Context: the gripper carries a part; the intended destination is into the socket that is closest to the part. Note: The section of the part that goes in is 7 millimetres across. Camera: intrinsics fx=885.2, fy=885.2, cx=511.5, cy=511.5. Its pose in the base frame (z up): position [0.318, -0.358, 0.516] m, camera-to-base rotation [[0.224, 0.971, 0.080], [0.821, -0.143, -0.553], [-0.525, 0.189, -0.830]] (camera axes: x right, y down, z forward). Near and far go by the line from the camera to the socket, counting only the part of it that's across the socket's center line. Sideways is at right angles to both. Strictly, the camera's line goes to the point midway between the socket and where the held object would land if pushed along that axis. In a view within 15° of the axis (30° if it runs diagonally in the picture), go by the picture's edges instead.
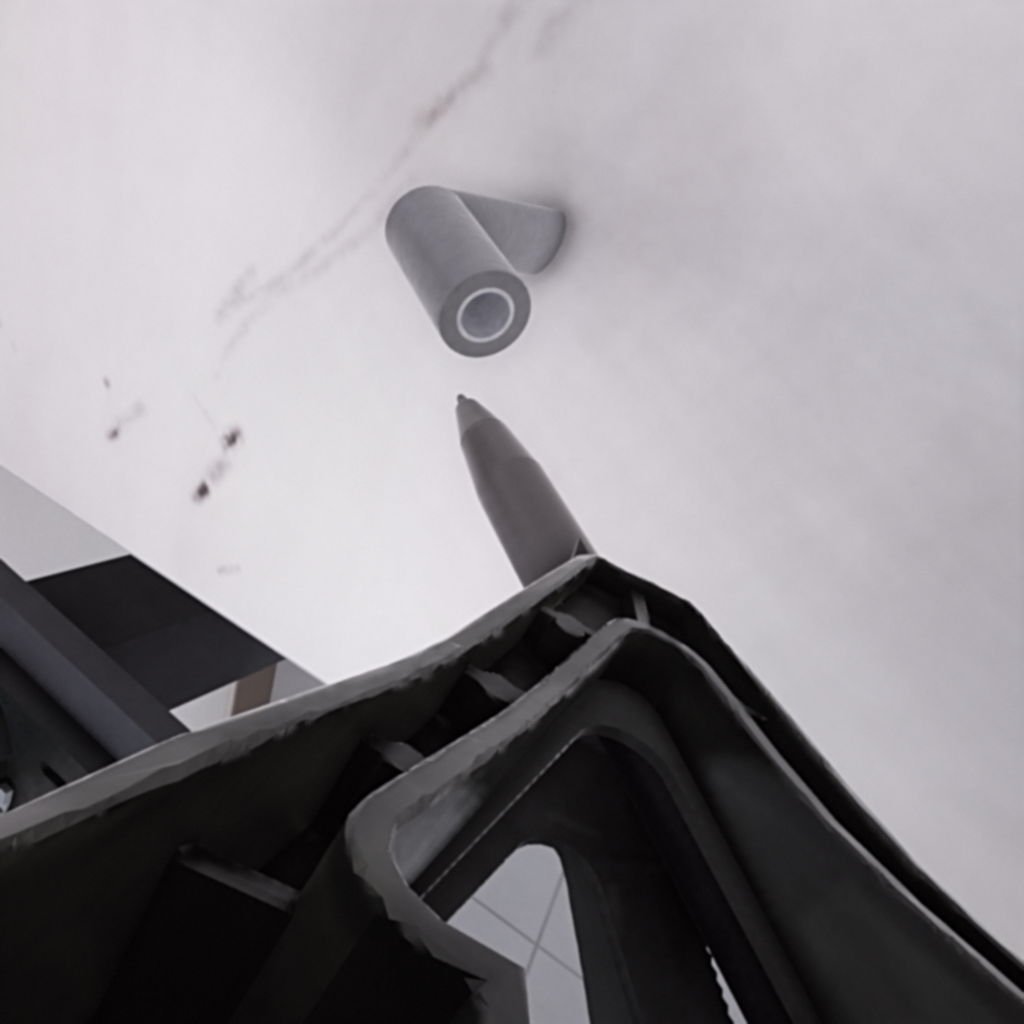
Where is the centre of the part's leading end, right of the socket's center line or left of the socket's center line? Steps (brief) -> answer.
Leading end at [459, 395], socket at [485, 315]
Gap along the axis ≈ 15.7 mm
Pushed straight in, it lands at [427, 339]
Its miss has a component of 62.0 px left
Scale that way ≈ 6.41 px/mm
Offset = 62.0 / 6.41 = 9.7 mm
Answer: Left
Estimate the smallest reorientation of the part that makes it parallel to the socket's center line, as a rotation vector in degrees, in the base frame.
[-1, 3, -2]
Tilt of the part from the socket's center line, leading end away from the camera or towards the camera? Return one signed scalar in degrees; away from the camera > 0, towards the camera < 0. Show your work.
If it were straight, the part would be seen about 40° from end-on
It's seen about 36° from end-on
Its tail end leans 40 - 36 = 4° towards the camera, so its leading end points away from the camera
Answer: 4
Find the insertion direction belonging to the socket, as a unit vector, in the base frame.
[-0.66, -0.57, -0.49]
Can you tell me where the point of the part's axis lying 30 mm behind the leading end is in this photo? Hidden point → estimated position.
[534, 526]
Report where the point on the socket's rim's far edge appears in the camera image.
[496, 333]
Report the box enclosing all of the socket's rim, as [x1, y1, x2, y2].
[461, 292, 509, 338]
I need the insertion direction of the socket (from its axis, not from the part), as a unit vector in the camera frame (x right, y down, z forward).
[-0.36, -0.65, 0.67]
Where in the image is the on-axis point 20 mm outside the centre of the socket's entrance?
[533, 386]
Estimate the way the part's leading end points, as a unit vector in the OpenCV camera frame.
[-0.34, -0.61, 0.71]
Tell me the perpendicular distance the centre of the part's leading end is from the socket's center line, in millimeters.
9.9 mm
